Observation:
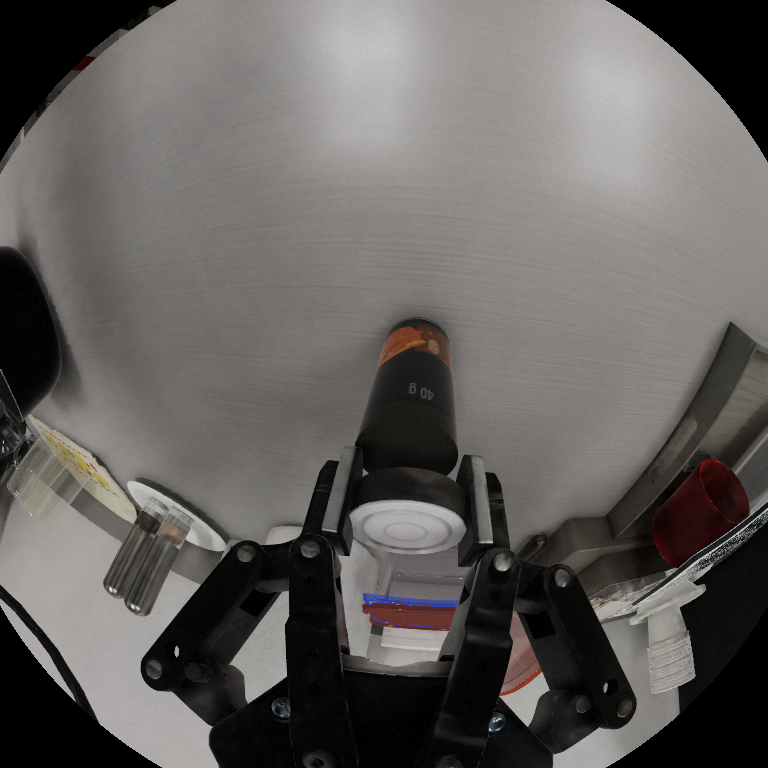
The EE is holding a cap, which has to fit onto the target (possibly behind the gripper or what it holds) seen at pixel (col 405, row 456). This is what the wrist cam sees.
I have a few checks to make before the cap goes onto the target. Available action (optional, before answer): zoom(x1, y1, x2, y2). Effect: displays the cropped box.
zoom(310, 340, 530, 560)
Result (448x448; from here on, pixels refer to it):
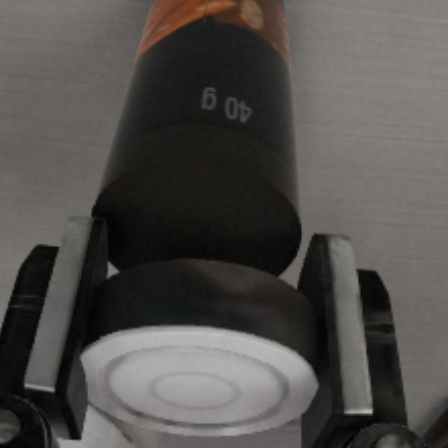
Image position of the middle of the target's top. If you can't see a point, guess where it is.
(195, 237)
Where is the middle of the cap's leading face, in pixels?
(200, 327)
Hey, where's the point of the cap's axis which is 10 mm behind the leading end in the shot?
(195, 377)
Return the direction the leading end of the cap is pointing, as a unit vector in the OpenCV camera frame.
[0.12, -0.60, 0.79]
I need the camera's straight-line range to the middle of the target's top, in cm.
11.9 cm
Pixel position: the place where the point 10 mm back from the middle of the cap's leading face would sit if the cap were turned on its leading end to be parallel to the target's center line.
(195, 377)
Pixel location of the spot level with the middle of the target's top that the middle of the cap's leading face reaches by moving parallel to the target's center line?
(208, 251)
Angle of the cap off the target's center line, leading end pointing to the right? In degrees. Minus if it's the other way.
-1
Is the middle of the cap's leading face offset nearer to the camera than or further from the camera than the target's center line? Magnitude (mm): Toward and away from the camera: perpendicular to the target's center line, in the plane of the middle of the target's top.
further, 4 mm
